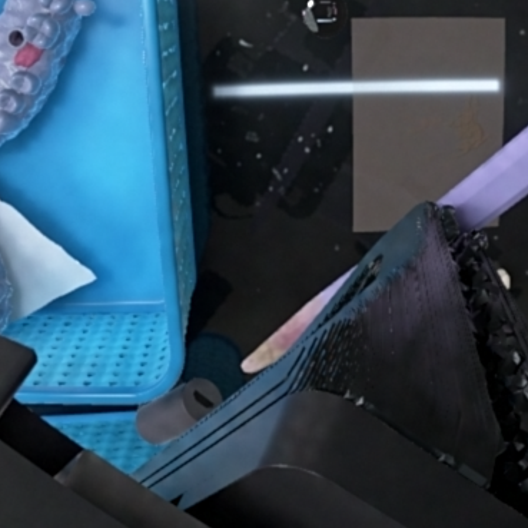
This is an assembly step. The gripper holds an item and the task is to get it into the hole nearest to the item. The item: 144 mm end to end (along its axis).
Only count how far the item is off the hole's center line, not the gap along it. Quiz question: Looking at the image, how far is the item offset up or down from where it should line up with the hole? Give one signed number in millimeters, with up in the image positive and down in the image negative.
+2 mm
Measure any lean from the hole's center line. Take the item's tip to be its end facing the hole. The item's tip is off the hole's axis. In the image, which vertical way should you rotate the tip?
Up
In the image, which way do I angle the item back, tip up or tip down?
Tip up
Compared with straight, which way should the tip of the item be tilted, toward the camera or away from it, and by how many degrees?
Toward the camera, 7°
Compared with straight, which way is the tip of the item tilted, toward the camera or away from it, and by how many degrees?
Away from the camera, 7°
